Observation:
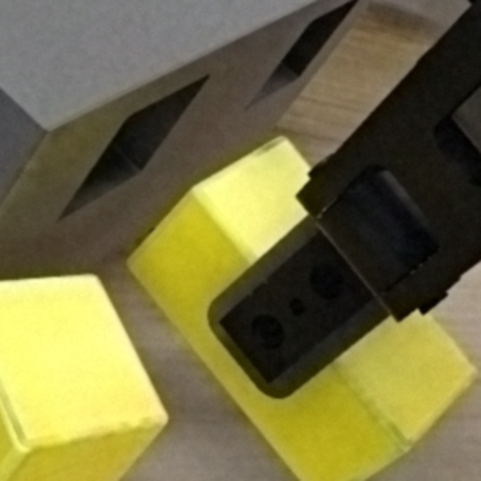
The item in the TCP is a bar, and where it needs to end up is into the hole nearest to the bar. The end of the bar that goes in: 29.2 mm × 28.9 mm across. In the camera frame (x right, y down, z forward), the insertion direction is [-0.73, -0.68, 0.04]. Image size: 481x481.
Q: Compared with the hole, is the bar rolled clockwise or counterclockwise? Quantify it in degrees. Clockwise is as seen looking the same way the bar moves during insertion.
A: 9 degrees counterclockwise
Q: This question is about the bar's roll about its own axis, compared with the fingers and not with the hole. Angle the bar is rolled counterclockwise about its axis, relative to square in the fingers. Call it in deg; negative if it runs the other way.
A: 12
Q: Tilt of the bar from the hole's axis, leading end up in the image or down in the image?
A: Up
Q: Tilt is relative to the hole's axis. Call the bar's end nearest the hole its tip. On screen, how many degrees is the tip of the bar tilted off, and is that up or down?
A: 7°, up
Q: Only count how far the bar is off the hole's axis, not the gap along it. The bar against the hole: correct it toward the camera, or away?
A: toward the camera
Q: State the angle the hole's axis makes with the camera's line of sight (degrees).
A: 77
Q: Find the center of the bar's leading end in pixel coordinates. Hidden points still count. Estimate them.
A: [204, 196]
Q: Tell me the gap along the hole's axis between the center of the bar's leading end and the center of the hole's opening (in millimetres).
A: 16.1
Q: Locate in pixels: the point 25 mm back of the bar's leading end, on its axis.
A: [285, 295]
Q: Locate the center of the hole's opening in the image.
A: [134, 146]
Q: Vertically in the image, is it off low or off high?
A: High
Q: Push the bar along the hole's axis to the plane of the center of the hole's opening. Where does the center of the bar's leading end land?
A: [144, 140]
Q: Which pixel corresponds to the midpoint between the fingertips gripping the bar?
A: [312, 301]
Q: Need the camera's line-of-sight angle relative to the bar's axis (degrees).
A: 82
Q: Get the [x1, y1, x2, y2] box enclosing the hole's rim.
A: [54, 72, 212, 224]
